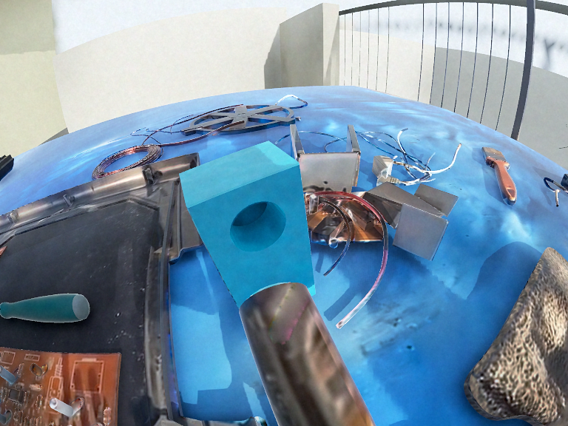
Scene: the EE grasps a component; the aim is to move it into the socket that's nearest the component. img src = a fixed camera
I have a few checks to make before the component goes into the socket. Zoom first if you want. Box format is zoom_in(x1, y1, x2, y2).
zoom_in(130, 130, 410, 410)
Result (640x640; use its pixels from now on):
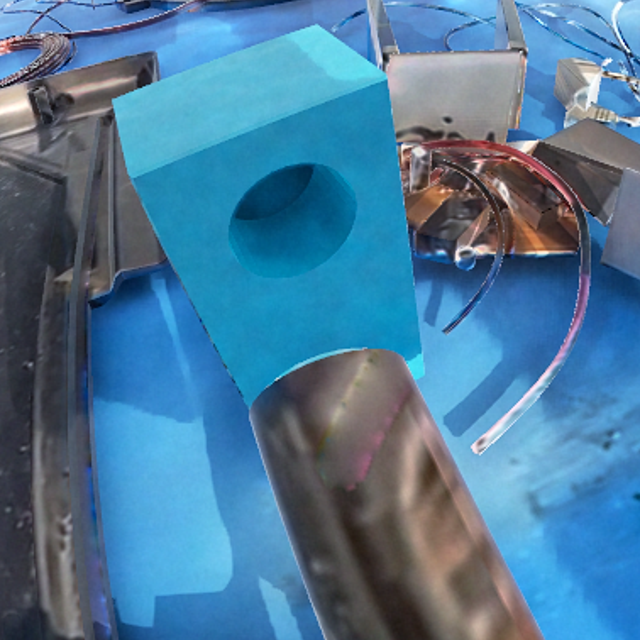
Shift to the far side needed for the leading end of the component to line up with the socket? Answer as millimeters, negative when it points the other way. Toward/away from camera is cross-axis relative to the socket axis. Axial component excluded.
+4
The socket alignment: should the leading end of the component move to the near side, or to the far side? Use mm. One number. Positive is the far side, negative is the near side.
+4
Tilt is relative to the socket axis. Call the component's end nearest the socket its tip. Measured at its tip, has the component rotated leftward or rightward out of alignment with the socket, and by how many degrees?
Rightward, 8°
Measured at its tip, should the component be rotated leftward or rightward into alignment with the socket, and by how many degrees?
Leftward, 8°
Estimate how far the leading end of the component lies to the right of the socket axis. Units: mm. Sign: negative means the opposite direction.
-7
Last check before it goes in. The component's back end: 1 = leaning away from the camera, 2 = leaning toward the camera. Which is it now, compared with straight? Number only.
1
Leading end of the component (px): (324, 382)
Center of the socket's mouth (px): (294, 224)
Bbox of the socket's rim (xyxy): [228, 163, 356, 277]
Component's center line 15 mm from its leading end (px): (377, 513)
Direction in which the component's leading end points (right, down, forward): [-0.35, -0.67, 0.65]
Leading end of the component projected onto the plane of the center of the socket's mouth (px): (242, 229)
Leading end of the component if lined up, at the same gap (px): (389, 367)
